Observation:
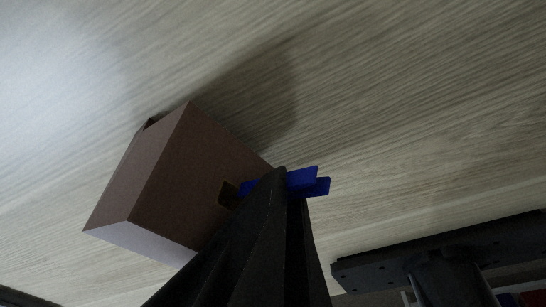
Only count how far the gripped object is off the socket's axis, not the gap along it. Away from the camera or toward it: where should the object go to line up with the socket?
Toward it
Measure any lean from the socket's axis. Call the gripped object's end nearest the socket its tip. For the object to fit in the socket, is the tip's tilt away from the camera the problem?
Yes
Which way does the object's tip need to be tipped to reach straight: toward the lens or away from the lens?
Toward the lens, by 2°.
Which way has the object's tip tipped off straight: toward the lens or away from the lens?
Away from the lens, by 2°.
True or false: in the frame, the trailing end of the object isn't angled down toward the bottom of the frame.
False
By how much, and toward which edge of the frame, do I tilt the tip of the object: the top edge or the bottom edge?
2° toward the bottom edge
